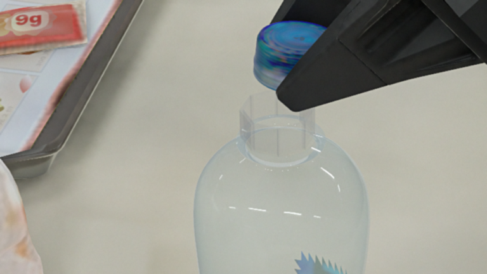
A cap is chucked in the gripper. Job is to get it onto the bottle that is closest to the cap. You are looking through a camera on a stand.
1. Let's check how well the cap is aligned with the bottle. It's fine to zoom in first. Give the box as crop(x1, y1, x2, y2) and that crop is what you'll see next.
crop(160, 0, 380, 220)
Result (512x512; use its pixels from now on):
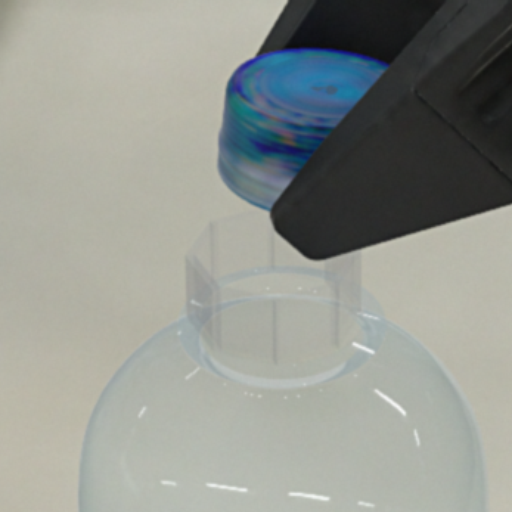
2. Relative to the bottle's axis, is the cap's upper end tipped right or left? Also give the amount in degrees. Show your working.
Lower end at (317, 175)
10 mm back along its center line: (323, 119)
If it were straight, that would be at (317, 121)
The difference has a component of 5.9 px right
At about 6.32 px/mm, that's 5.9 / 6.32 = 0.9 mm
Its upper end leans asin(0.9 / 10) = 5° that way, so its lower end points left
Final answer: right, 5 degrees
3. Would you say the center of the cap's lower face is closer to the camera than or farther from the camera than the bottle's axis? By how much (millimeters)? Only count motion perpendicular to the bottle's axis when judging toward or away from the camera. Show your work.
Lower end at (317, 175), bottle at (273, 252)
Gap along the axis ≈ 5.0 mm
Pushed straight on, it lands at (317, 201)
Its miss has a component of 51.1 px farther from the camera
Scale that way ≈ 3.43 px/mm
Offset = 51.1 / 3.43 = 14.9 mm
Final answer: farther, 14.9 mm
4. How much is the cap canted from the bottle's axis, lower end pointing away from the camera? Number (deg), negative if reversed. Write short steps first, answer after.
If it were straight, the cap would be seen about 58° from end-on
It's seen about 63° from end-on
Its upper end leans 63 - 58 = 5° farther from the camera, so its lower end points closer to the camera
Final answer: -5
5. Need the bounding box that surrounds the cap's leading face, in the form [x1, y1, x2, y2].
[217, 129, 417, 223]
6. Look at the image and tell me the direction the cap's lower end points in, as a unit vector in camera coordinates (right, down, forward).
[-0.07, 0.86, 0.50]
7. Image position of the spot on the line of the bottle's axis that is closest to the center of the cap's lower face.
(273, 226)
